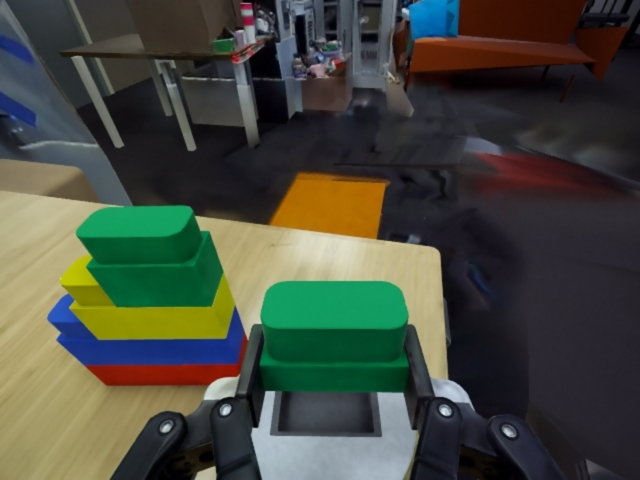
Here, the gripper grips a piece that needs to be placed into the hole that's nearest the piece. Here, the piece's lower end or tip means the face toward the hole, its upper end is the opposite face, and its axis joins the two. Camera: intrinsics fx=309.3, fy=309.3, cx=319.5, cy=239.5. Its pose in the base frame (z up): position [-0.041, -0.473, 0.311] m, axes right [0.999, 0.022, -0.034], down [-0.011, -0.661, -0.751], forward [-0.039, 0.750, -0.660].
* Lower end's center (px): (333, 361)
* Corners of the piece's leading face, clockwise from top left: (274, 335), (393, 336), (405, 393), (263, 391)
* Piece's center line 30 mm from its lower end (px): (333, 318)
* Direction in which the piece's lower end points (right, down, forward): [0.03, 0.84, 0.54]
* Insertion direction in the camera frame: [0.03, 0.75, 0.66]
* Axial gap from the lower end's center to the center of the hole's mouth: 92.6 mm
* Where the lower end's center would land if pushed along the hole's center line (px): (334, 428)
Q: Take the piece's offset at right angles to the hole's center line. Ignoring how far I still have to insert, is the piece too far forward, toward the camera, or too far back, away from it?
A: It's too far forward.
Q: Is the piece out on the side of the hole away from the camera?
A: No
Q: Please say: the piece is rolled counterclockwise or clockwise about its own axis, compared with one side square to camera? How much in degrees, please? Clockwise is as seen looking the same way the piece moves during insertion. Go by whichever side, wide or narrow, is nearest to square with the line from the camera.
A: 0 degrees
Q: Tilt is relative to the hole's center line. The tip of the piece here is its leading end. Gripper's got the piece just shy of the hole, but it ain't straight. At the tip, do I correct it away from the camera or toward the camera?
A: Away
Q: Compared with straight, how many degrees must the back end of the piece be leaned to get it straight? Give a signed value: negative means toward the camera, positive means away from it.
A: -9°
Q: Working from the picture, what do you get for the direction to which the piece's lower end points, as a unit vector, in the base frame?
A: [0.00, -0.15, -0.99]
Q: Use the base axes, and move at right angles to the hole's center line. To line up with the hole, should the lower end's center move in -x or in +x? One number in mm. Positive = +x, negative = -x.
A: -6.0
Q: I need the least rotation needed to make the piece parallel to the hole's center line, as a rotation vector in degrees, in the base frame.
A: [9, 0, 0]
